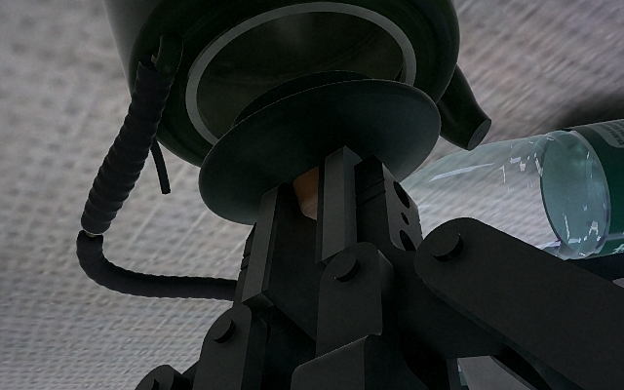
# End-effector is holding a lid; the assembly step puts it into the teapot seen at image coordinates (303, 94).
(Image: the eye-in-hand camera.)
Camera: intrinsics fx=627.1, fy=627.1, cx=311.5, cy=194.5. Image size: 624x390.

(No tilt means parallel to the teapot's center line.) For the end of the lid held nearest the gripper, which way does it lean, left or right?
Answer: right

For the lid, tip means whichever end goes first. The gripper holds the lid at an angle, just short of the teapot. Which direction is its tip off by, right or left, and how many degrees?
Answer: Left, 5 degrees

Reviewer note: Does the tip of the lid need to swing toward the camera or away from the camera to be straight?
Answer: The tip needs to swing 6° away from the camera.

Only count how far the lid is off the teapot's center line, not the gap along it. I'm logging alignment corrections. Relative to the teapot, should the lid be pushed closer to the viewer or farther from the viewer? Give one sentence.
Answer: It should be pushed closer to the viewer.

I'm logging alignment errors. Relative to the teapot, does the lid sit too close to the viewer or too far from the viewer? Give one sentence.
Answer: It sits too far from the viewer.
